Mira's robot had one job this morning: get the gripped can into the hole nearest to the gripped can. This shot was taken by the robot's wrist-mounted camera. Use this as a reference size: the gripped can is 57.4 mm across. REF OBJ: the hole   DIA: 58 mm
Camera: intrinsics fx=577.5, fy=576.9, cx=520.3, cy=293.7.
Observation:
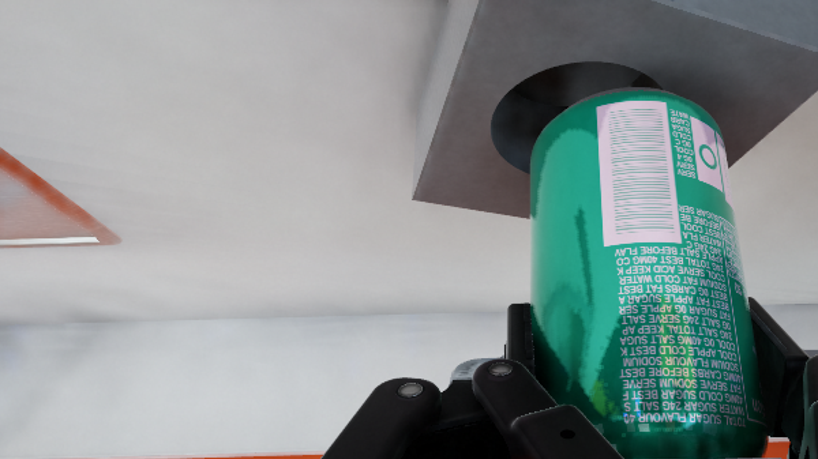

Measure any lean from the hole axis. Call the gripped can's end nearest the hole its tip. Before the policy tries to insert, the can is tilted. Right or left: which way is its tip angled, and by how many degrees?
Right, 2 degrees
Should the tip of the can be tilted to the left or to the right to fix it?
The tip should be tilted to the left.
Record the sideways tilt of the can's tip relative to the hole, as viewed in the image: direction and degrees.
Right, 2°
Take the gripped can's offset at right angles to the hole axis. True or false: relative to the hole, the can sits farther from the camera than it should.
False
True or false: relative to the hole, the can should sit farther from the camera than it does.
True
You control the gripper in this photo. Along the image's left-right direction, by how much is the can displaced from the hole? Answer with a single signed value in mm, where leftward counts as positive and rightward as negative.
-13.1 mm
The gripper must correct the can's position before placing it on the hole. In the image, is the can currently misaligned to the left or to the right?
To the right
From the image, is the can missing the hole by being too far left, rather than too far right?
No
